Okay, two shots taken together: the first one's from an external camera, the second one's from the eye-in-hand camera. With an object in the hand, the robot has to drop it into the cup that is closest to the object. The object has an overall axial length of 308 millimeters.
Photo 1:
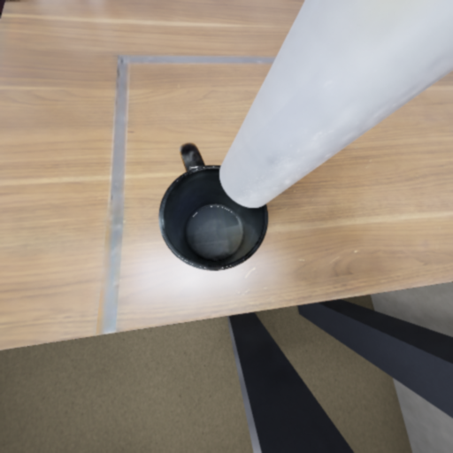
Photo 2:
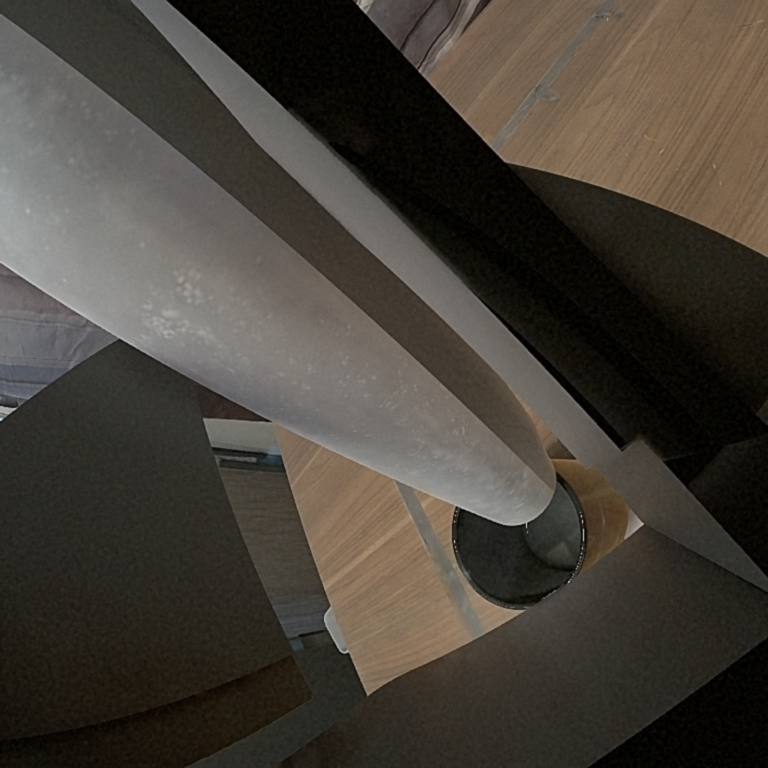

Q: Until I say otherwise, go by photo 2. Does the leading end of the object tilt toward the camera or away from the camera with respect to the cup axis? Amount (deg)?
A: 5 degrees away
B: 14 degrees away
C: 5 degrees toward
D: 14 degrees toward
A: B
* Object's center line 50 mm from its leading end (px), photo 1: (297, 122)
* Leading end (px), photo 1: (246, 181)
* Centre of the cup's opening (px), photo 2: (512, 536)
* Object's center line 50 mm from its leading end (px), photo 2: (481, 457)
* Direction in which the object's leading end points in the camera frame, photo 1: [-0.37, 0.30, 0.88]
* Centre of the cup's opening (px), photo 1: (215, 213)

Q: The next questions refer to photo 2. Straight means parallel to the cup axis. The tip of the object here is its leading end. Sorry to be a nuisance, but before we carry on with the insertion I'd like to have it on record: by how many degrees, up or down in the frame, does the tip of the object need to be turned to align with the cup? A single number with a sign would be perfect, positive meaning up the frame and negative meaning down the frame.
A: +12°
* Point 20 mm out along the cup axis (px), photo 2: (493, 541)
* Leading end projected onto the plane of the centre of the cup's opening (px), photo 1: (243, 189)
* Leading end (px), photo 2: (515, 483)
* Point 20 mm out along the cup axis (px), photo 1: (215, 205)
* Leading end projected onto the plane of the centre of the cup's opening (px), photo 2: (527, 482)
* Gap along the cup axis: 14.3 mm

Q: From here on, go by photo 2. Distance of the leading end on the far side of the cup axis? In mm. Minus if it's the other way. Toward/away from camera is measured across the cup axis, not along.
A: -15.2
